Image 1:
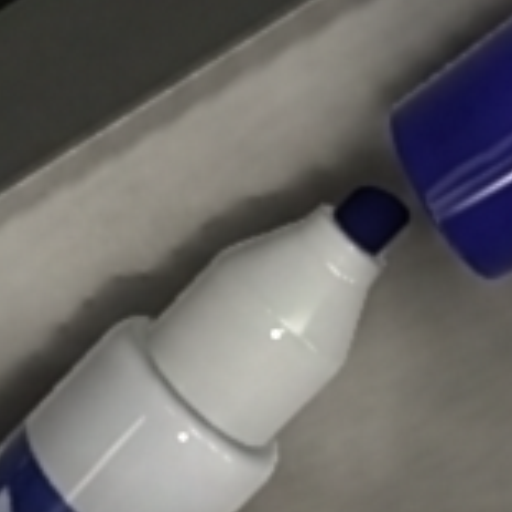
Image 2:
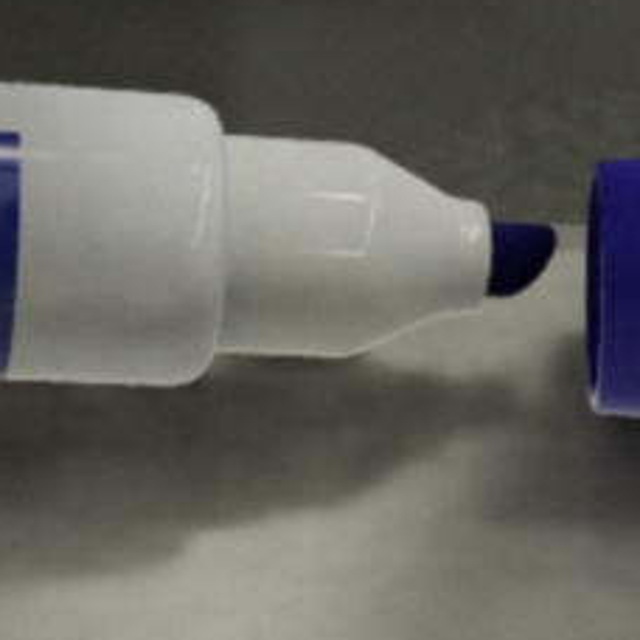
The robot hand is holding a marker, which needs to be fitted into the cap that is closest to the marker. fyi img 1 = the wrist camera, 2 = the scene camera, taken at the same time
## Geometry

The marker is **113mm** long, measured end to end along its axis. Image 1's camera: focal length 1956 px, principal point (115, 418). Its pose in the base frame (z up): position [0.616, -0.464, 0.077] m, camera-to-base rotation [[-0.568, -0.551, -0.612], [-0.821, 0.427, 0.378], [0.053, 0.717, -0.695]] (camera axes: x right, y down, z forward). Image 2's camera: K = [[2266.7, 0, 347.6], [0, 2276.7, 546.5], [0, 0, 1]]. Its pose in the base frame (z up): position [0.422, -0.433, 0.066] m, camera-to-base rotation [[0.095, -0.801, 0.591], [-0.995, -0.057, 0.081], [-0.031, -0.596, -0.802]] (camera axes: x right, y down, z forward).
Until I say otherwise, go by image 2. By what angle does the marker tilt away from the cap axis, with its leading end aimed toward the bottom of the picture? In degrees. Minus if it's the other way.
3
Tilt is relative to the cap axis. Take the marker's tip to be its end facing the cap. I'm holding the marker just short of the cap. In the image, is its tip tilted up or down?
Down
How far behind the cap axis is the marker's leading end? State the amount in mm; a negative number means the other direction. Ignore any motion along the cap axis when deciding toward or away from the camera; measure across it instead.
1
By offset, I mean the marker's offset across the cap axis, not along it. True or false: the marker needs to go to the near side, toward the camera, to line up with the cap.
True
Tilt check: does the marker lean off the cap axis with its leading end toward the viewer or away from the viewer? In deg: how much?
away, 15°
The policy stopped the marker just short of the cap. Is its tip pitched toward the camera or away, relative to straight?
Its tip is pitched away from the camera.
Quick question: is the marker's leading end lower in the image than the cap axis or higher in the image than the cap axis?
higher
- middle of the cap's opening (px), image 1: (444, 194)
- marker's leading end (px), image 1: (398, 195)
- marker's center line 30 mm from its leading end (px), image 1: (137, 462)
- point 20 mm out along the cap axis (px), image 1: (234, 322)
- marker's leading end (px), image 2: (552, 248)
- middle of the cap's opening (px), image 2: (593, 288)
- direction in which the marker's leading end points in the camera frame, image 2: [0.98, 0.02, 0.22]
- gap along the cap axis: 2 mm
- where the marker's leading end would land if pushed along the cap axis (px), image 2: (592, 247)
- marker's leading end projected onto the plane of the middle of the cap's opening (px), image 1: (426, 178)
